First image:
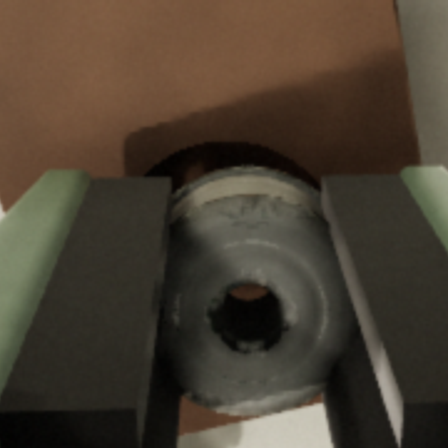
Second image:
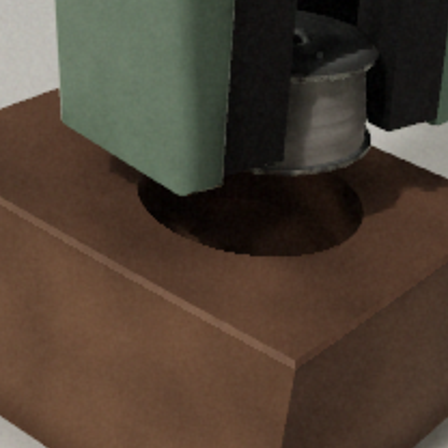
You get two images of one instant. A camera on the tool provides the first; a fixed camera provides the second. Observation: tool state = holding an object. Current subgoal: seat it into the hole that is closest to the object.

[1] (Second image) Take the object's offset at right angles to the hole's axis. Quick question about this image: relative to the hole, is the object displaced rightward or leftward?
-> It's displaced rightward.
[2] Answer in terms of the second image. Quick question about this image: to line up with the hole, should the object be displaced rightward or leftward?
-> It should be displaced leftward.
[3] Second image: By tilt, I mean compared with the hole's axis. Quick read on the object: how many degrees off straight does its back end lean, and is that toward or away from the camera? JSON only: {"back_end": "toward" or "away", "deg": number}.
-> {"back_end": "away", "deg": 3}
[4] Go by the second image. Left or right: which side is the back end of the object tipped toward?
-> Left
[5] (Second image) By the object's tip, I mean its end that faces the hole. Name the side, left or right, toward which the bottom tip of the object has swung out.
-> right
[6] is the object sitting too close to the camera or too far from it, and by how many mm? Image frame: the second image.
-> too far from the camera, 1.8 mm
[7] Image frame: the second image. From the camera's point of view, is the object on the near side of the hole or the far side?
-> The far side.
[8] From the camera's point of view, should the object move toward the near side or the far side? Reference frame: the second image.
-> Toward the near side.
